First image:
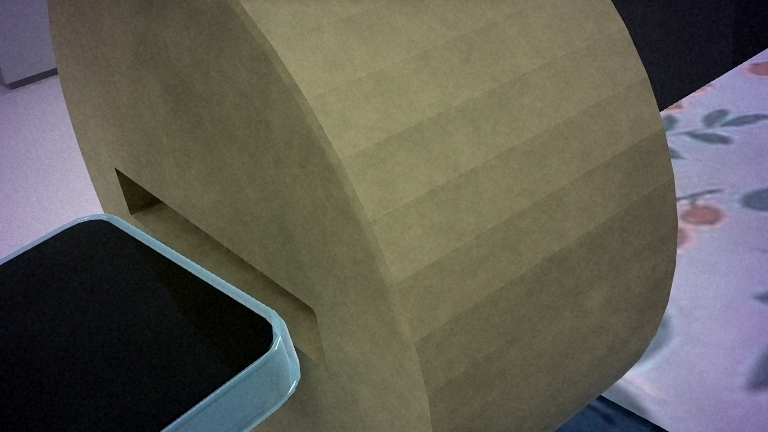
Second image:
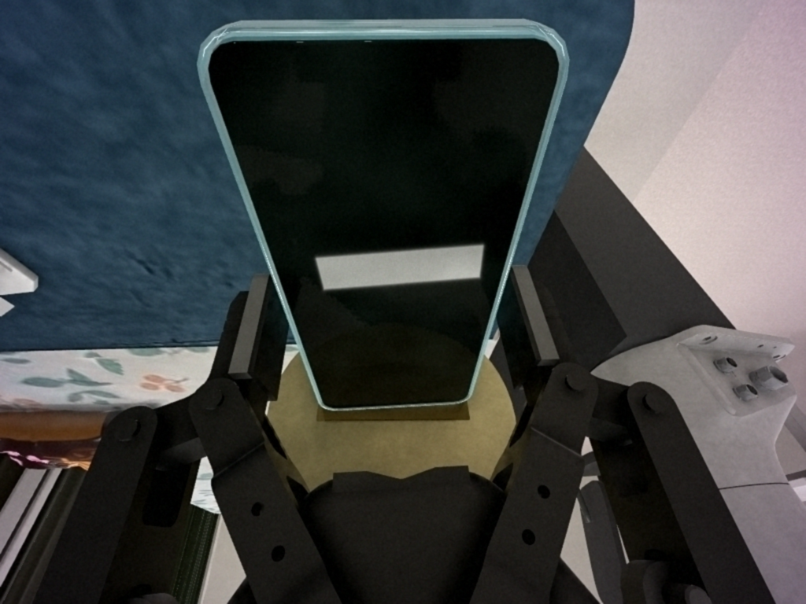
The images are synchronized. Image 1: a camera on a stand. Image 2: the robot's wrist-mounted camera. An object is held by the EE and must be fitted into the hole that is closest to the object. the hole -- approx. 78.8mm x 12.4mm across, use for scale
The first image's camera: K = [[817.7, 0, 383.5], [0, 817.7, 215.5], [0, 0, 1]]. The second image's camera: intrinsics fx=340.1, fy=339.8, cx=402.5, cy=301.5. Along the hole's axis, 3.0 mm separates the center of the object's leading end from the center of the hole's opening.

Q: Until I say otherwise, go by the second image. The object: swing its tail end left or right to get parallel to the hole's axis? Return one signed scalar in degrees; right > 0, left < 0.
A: 5
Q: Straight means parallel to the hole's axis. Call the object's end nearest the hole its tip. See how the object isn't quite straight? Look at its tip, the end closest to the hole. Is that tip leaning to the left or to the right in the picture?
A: Right
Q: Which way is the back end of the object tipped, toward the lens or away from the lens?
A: Away from the lens
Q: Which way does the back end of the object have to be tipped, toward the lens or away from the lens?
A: Toward the lens
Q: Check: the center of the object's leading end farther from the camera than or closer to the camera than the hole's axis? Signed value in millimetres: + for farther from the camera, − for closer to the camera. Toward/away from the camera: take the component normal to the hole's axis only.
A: 4.2
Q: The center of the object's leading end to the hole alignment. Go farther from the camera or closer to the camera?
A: Closer
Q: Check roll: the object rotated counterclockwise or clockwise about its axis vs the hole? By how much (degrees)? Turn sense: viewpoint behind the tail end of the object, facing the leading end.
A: 1° counterclockwise
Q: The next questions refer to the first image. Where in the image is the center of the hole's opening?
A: [203, 253]
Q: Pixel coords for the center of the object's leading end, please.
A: [193, 276]
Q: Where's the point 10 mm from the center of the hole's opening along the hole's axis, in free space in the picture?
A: [156, 276]
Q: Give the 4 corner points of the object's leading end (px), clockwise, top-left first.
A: [107, 209], [291, 319], [307, 364], [124, 245]
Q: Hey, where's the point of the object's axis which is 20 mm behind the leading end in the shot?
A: [101, 335]
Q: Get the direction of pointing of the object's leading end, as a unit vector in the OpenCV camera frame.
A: [0.71, -0.49, 0.50]
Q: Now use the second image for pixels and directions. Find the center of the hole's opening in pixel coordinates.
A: [394, 408]
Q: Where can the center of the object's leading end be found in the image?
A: [395, 399]
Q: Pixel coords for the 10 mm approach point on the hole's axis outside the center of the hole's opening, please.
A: [395, 401]
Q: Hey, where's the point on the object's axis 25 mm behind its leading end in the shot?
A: [395, 373]
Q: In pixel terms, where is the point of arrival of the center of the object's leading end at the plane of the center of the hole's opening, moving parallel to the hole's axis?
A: [395, 401]
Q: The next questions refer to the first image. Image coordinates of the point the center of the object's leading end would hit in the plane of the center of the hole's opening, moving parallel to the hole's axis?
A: [207, 269]
